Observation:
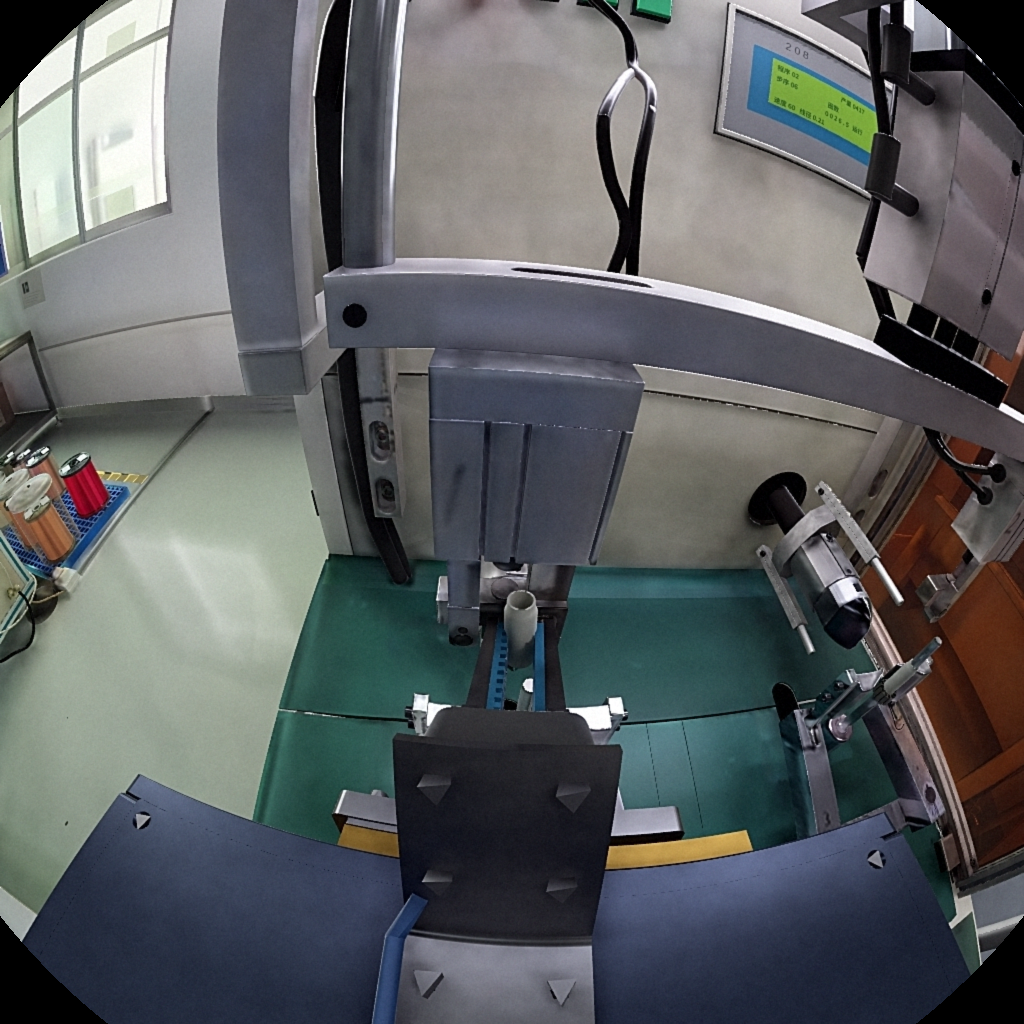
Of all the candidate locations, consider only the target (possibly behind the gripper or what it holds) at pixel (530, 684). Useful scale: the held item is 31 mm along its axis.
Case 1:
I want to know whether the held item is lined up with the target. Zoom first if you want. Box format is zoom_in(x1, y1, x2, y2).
zoom_in(450, 600, 580, 730)
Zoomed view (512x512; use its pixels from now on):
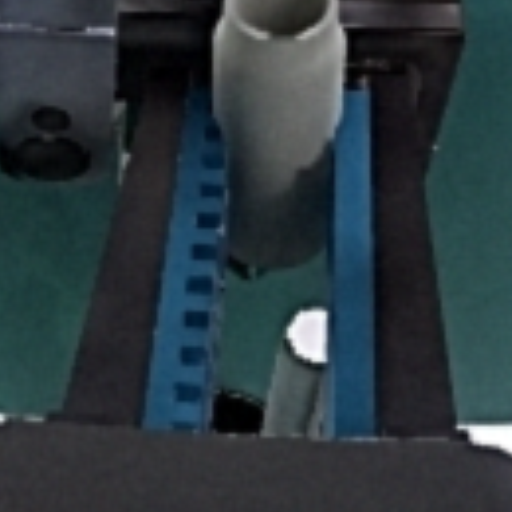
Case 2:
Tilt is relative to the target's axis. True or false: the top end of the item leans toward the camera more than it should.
False
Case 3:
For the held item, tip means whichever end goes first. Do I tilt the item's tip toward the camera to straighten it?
No.
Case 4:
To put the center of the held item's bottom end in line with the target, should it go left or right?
right
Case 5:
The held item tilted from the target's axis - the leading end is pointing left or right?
right
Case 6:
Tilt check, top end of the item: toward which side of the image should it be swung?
Right
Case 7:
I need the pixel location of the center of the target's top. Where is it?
[318, 334]
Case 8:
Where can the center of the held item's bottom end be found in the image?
[273, 226]
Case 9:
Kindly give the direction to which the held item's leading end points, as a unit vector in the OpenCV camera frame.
[-0.01, 0.83, 0.56]
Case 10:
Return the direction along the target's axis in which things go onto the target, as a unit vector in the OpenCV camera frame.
[-0.08, 0.76, 0.65]
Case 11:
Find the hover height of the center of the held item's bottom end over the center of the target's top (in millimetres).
21
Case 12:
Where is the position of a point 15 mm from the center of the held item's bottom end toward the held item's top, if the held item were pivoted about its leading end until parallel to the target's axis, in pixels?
[289, 138]
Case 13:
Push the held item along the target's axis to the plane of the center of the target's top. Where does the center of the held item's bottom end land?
[254, 327]
